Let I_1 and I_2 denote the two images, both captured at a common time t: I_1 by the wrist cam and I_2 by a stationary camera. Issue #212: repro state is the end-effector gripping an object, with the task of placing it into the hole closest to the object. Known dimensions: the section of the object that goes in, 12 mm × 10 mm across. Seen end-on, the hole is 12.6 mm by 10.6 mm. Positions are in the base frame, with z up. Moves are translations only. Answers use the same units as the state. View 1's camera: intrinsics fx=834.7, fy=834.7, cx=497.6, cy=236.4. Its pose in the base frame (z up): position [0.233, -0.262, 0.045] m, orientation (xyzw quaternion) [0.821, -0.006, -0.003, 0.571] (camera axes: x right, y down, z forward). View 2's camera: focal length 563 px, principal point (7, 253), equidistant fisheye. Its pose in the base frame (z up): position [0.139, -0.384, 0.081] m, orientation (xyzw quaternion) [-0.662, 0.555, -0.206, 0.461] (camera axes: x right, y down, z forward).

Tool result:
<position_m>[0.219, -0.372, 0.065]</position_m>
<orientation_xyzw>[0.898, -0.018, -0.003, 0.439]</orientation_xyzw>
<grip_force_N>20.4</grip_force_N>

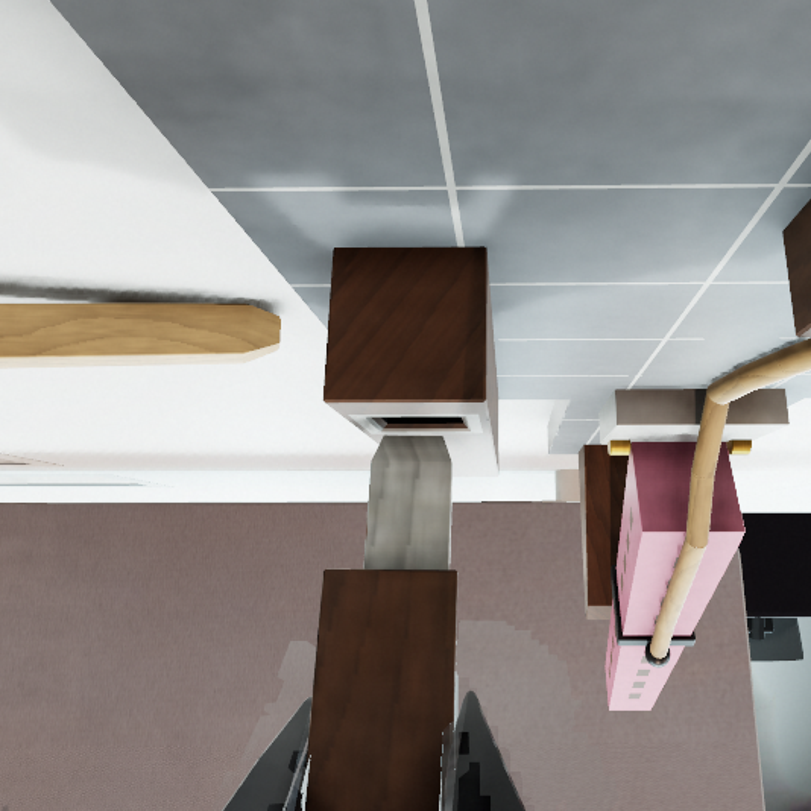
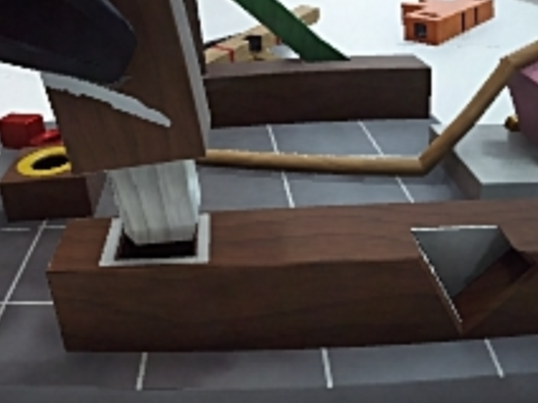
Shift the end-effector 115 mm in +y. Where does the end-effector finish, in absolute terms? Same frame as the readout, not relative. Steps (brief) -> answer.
Now at [0.219, -0.372, 0.065]
Move by [0.000, 0.115, 0.000]
x: 0.219 + 0.000 = 0.219
y: -0.372 + 0.115 = -0.257
z: 0.065 + 0.000 = 0.065
Final answer: [0.219, -0.257, 0.065]
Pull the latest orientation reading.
[0.898, -0.018, -0.003, 0.439]
